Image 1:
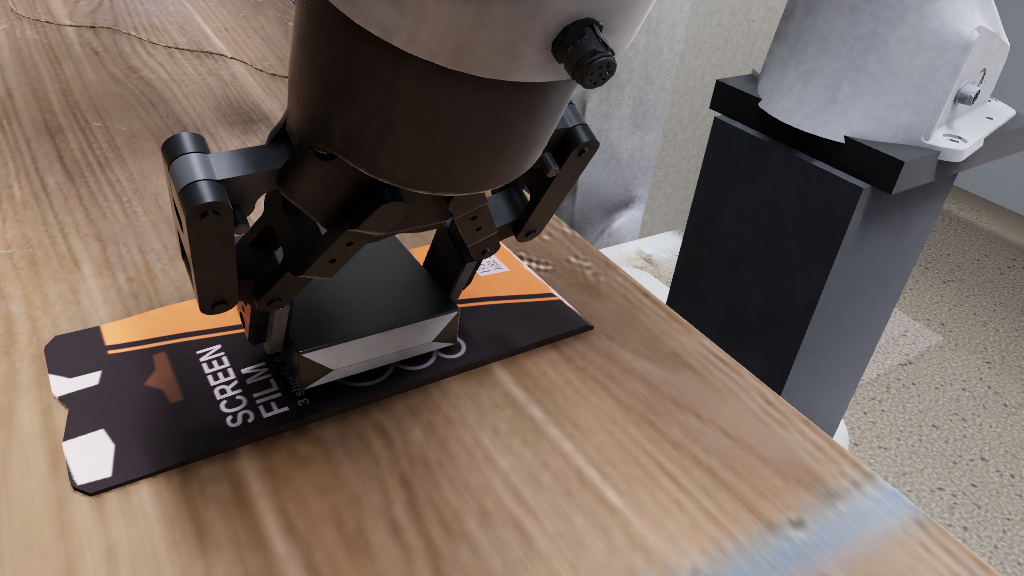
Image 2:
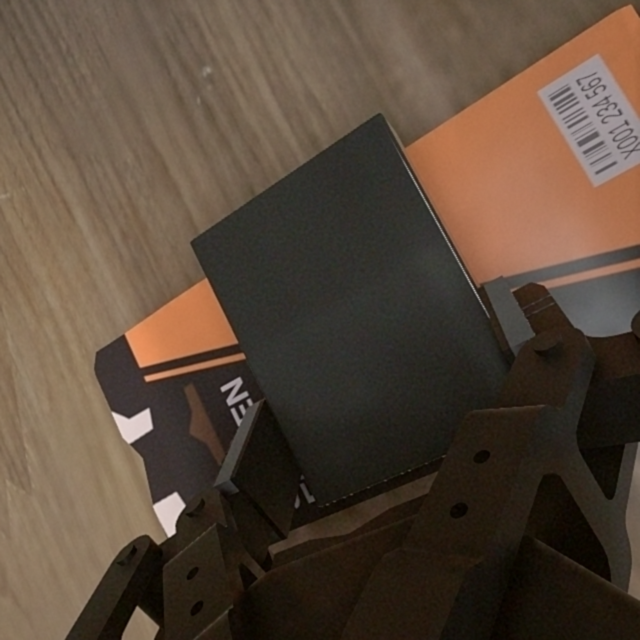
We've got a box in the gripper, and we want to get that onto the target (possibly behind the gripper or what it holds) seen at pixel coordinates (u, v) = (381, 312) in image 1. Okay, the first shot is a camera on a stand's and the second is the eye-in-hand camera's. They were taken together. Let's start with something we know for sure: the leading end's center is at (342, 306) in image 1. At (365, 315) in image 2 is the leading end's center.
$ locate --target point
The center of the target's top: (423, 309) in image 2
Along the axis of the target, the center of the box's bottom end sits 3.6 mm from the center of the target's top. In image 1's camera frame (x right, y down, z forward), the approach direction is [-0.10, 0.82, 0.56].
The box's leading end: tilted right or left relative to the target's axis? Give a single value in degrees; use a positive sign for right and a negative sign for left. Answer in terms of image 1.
-1
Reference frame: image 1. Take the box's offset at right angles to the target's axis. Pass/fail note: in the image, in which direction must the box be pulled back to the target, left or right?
Right
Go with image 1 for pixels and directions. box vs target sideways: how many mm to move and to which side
17.1 mm, right
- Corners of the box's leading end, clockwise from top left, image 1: (234, 271), (373, 242), (458, 344), (300, 392)
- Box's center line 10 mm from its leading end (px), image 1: (341, 288)
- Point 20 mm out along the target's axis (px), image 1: (381, 274)
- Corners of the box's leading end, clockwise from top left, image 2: (219, 245), (394, 129), (542, 399), (338, 486)
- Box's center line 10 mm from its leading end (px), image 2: (356, 316)
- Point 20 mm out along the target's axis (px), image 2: (410, 311)
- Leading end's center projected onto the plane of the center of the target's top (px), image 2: (368, 314)
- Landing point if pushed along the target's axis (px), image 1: (342, 313)
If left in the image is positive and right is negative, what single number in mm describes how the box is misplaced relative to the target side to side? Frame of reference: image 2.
+17.0 mm
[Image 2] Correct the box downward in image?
No
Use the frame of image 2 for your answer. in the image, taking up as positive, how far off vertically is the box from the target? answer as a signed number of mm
-1.9 mm
